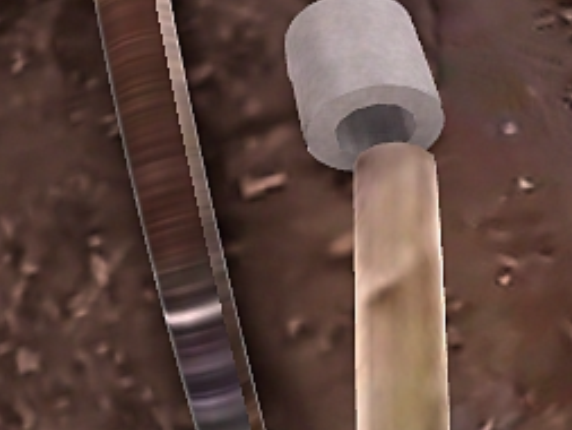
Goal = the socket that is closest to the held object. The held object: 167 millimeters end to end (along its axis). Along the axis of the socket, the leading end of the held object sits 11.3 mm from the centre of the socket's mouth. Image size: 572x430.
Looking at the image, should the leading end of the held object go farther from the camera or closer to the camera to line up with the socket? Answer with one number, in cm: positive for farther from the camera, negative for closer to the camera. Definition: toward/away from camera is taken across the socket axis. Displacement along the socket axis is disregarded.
-0.06
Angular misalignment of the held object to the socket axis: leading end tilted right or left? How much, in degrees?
right, 10 degrees
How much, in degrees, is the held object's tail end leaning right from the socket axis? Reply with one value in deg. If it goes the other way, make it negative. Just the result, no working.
-10
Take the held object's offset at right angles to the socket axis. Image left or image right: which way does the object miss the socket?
Image right
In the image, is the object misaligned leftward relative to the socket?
No
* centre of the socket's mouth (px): (375, 130)
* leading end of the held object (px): (395, 165)
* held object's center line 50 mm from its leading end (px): (401, 366)
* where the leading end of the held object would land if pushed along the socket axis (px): (385, 129)
